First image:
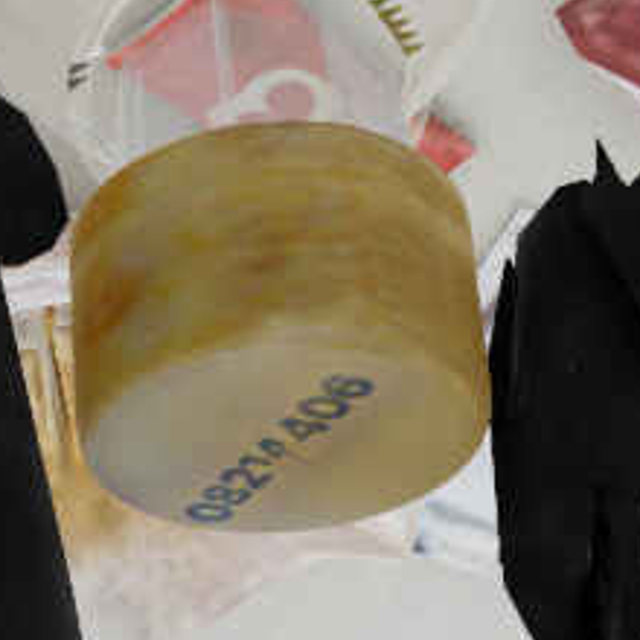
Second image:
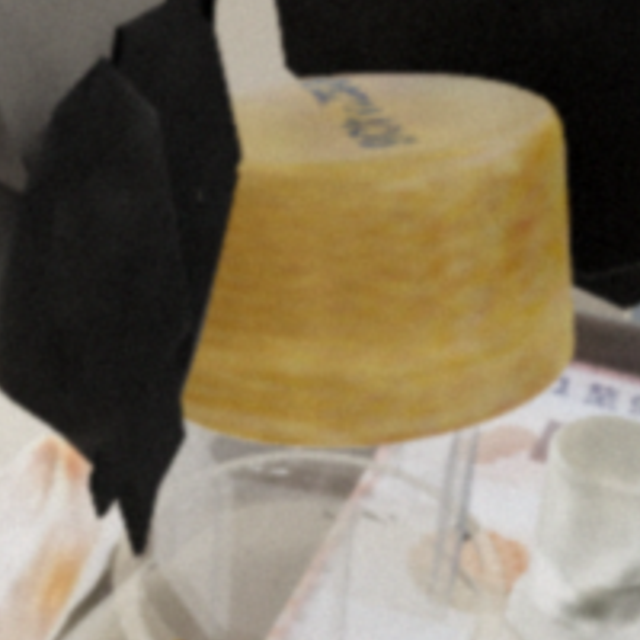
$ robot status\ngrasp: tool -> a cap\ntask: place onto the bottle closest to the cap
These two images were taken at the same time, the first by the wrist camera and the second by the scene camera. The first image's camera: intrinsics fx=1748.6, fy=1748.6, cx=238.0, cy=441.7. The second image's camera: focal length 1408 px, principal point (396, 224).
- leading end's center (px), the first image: (269, 244)
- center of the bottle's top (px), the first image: (267, 223)
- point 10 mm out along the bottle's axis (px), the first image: (277, 313)
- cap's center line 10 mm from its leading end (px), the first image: (279, 361)
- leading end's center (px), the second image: (362, 355)
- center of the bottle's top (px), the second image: (324, 406)
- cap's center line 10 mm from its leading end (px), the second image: (352, 217)
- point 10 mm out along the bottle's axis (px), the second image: (334, 287)
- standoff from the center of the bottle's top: 6 mm
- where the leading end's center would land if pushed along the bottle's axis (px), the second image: (355, 425)
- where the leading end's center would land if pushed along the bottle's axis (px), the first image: (263, 192)
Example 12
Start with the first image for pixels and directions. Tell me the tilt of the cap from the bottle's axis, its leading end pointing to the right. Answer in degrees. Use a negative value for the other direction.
1.3
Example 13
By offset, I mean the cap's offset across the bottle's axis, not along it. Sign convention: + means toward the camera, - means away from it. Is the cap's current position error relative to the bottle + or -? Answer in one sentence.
The error is +.
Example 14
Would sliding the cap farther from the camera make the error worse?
No
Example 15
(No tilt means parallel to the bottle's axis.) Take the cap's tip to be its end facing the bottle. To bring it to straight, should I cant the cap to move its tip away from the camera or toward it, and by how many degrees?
Tip away from the camera, 13.3°
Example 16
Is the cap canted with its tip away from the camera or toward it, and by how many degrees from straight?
Tip toward the camera, 13.3°
